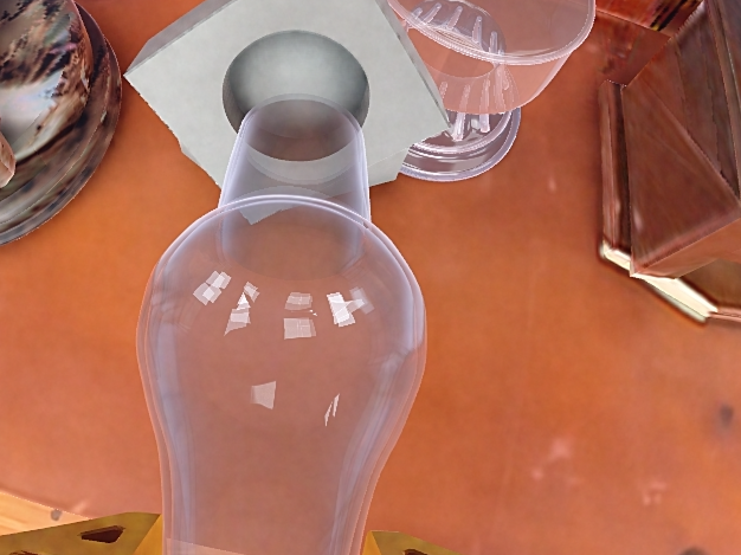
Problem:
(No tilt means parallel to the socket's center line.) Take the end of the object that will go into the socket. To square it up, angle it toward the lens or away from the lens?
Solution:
Away from the lens
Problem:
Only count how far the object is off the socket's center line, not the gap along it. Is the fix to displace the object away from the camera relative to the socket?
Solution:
No
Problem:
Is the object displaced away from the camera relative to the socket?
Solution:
Yes
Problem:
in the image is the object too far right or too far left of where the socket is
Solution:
too far right
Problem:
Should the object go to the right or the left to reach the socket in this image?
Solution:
The left
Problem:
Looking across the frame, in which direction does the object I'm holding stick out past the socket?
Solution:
To the right.
